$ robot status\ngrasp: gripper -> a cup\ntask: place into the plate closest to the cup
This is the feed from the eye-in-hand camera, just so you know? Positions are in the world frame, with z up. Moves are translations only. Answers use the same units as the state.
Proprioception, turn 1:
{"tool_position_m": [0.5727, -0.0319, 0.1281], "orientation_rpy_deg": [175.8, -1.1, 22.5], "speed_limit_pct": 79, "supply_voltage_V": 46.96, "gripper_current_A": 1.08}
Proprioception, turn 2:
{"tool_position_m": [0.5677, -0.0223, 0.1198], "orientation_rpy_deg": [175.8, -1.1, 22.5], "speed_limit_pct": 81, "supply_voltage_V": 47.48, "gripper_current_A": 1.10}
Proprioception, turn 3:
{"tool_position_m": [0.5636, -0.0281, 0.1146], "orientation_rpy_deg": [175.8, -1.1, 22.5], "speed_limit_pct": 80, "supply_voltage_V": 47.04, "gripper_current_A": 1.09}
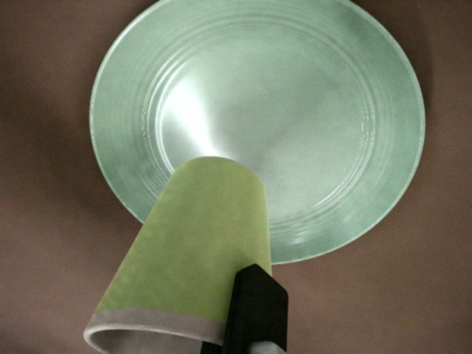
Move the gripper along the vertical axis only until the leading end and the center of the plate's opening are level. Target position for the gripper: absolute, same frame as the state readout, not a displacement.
[0.5636, -0.0281, 0.0978]

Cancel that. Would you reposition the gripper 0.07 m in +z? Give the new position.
[0.5636, -0.0281, 0.1846]
